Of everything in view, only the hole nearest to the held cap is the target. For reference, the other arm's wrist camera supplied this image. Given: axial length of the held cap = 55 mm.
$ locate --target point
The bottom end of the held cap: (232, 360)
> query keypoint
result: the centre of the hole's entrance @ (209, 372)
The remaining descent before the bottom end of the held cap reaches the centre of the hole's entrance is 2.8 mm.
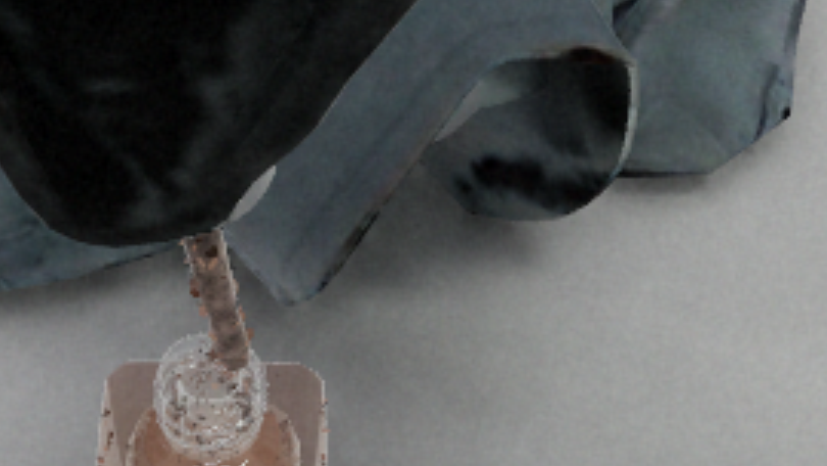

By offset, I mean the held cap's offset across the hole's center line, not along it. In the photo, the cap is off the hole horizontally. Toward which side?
The right side

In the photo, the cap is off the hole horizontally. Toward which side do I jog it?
The left side

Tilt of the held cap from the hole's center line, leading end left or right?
right

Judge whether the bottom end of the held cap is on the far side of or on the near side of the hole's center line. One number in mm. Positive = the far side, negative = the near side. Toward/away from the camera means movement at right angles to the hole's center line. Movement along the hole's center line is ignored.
-0.6
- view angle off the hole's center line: 36°
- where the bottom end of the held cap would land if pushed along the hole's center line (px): (232, 377)
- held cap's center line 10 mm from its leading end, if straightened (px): (233, 293)
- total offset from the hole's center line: 2.4 mm
